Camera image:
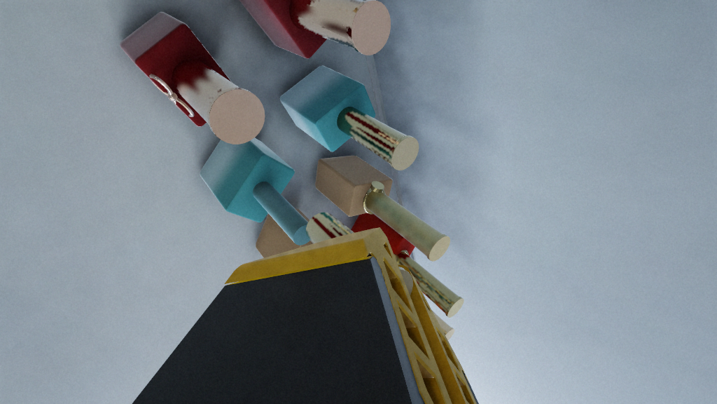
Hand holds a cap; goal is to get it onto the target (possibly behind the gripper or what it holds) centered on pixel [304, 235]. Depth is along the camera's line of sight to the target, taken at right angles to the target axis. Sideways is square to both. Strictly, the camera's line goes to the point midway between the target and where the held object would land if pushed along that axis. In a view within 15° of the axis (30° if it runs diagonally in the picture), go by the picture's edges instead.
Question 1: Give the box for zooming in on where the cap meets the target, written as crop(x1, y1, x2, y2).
crop(240, 180, 340, 280)
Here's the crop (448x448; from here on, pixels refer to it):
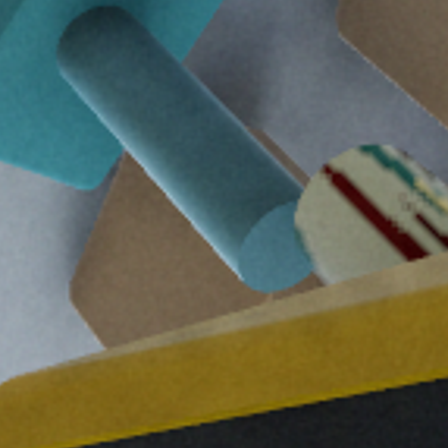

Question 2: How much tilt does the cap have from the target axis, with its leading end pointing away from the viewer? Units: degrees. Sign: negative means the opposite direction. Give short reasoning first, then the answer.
If it were straight, the cap would be seen about 48° from end-on
It's seen about 36° from end-on
Its back end leans 48 - 36 = 12° toward the viewer, so its leading end points away from the viewer
=> 12

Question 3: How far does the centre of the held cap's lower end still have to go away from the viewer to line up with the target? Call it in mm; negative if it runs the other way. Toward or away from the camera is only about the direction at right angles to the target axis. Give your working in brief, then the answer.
Leading end at (362, 213), target at (286, 247)
Gap along the axis ≈ 5.1 mm
Pushed straight on, it lands at (331, 182)
Its miss has a component of 14.8 px toward the viewer
Scale that way ≈ 7.95 px/mm
Offset = 14.8 / 7.95 = 1.9 mm
=> 1.9

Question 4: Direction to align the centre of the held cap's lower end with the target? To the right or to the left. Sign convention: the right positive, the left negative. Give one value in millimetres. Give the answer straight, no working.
-6.5

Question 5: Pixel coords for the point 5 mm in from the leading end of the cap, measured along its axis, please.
(389, 238)

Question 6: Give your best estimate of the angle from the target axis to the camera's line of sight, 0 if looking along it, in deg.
47

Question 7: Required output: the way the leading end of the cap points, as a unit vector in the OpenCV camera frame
[-0.52, -0.34, 0.78]

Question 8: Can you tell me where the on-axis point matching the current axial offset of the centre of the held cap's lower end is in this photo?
(316, 279)

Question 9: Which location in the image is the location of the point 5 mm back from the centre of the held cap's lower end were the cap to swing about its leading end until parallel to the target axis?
(395, 246)
